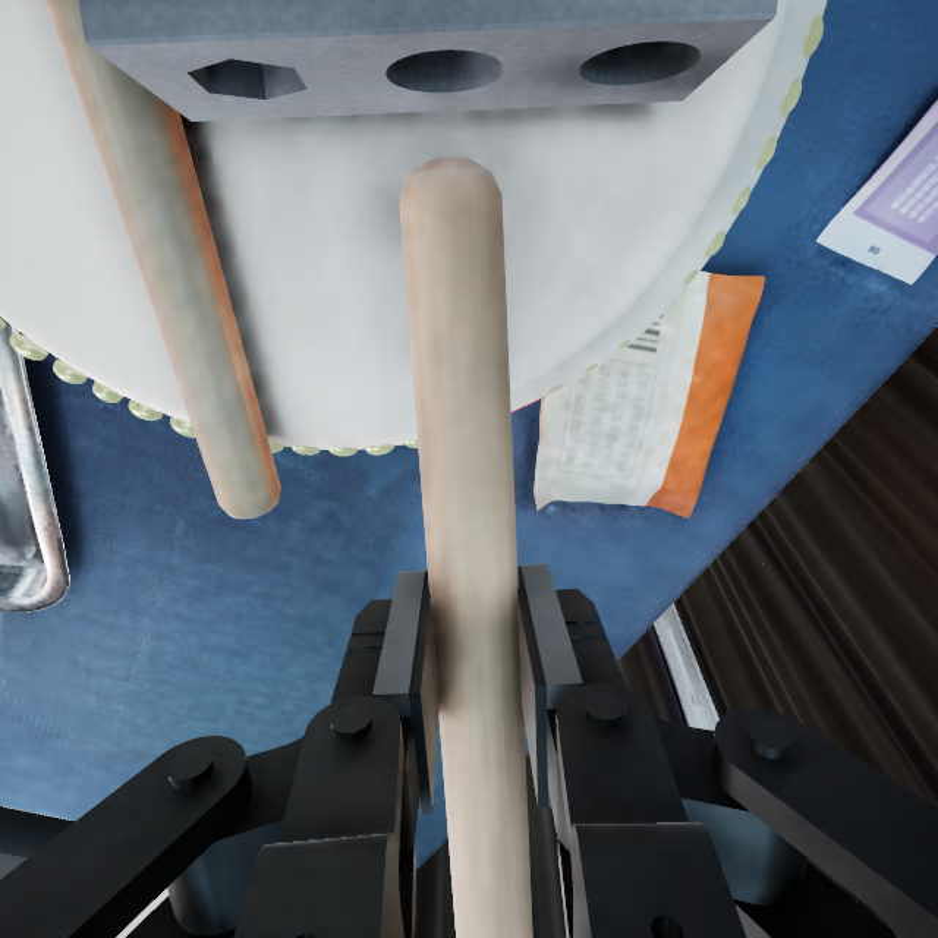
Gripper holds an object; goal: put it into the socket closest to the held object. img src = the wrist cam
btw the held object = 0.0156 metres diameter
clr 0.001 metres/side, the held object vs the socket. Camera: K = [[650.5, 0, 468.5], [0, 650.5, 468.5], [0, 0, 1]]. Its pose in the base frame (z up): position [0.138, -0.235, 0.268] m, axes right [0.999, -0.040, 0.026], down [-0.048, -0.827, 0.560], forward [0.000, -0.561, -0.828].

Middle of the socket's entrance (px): (445, 73)
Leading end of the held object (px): (448, 163)
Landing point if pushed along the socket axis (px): (443, 68)

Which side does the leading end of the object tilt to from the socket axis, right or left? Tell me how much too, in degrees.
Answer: Left, 0.6 degrees

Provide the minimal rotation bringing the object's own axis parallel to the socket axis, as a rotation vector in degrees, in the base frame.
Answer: [0, 0, -1]
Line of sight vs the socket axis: 72.3 degrees
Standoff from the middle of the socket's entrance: 12.8 mm

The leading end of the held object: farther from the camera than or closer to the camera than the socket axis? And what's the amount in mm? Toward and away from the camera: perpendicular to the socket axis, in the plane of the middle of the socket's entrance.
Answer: Closer, 1.7 mm

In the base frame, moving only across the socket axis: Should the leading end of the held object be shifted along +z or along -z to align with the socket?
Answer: -z
